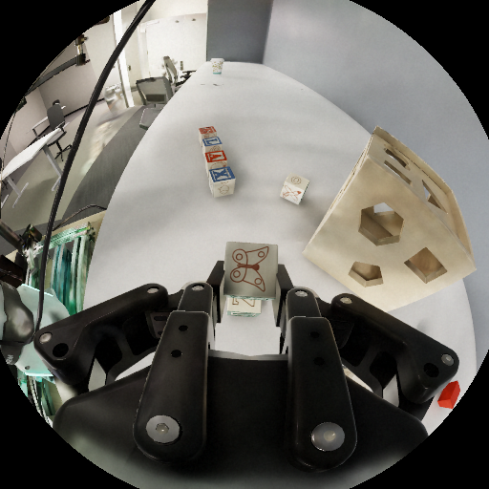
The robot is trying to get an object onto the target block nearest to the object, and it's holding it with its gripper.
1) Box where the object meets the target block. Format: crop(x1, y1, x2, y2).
crop(200, 220, 310, 330)
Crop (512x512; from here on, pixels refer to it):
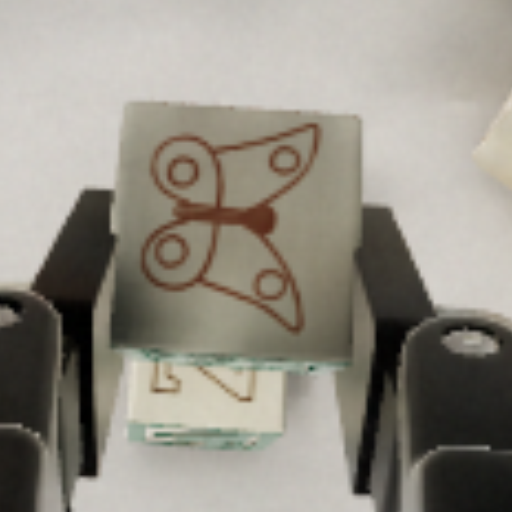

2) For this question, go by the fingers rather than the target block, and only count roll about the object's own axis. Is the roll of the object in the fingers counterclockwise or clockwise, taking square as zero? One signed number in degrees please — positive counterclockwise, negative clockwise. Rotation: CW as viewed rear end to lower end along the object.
-1

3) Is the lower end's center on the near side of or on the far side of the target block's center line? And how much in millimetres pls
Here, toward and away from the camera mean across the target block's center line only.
far side, 3.9 mm

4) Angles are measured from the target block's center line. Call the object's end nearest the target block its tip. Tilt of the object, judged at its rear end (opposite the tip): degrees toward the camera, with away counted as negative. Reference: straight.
11°

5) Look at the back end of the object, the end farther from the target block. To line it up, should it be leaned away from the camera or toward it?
Away
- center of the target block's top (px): [211, 350]
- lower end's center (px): [235, 268]
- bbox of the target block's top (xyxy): [125, 266, 291, 434]
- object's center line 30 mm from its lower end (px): [238, 226]
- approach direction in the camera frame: [-0.08, 0.49, 0.87]
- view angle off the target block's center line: 14 deg

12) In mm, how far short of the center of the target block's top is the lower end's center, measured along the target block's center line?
Unclear when looking along the axis: about 30 to 48 mm. A side view would help.
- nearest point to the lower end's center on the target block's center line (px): [232, 293]
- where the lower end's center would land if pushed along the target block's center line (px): [213, 329]
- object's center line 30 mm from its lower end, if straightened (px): [263, 186]
